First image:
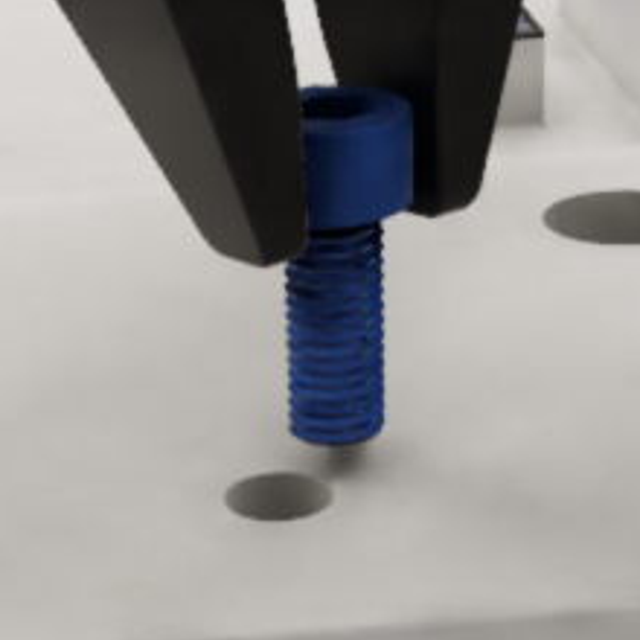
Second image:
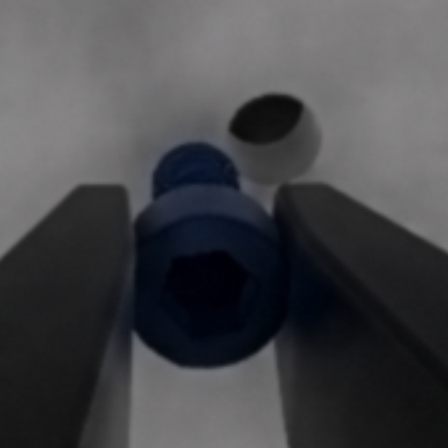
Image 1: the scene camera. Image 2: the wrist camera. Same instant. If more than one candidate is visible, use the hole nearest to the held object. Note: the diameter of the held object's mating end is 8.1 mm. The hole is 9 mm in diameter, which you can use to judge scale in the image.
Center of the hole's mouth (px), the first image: [279, 495]
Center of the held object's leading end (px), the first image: [336, 428]
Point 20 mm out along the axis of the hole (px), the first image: [271, 269]
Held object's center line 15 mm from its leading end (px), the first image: [333, 263]
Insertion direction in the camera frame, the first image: [0.07, 0.88, 0.46]
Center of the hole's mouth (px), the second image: [273, 140]
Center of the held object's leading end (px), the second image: [194, 182]
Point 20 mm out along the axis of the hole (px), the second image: [297, 206]
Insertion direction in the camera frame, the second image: [0.04, -0.13, 0.99]
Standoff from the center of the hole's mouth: 2.8 mm
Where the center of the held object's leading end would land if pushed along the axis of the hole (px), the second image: [193, 173]
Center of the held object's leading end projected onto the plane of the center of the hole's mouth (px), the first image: [337, 458]

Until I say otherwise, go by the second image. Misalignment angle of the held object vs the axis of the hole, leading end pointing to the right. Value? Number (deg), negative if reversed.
0

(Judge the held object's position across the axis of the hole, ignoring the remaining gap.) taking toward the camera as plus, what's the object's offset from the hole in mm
-1.4 mm

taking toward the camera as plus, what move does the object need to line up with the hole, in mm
+1.4 mm

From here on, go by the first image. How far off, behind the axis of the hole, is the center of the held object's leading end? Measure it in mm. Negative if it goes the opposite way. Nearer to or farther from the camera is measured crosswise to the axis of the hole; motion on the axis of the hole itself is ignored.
6.7
